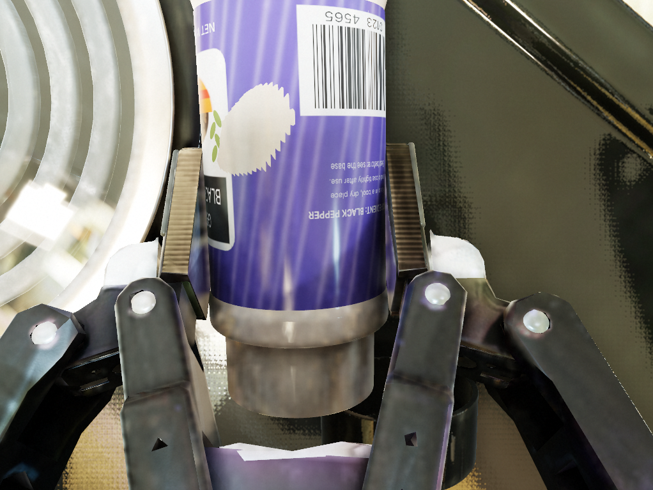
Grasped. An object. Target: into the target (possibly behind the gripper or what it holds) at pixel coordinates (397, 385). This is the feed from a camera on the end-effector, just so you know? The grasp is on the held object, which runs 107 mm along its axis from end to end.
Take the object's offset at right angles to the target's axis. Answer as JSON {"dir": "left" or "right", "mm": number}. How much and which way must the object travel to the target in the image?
{"dir": "right", "mm": 26.2}

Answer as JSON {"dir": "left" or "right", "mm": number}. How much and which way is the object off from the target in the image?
{"dir": "left", "mm": 26.2}

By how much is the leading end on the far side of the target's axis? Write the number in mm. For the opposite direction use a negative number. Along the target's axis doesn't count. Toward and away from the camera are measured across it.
-10.6

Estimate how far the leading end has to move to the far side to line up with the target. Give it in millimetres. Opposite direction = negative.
10.6

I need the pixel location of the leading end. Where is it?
x=301, y=384

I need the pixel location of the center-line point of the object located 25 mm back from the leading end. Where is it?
x=298, y=292

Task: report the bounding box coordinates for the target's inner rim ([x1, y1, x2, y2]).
[326, 359, 472, 420]

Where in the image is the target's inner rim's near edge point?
x=405, y=421

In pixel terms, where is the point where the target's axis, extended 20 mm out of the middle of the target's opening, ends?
x=397, y=317

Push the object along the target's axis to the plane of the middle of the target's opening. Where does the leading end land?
x=302, y=404

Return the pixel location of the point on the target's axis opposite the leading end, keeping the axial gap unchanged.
x=397, y=367
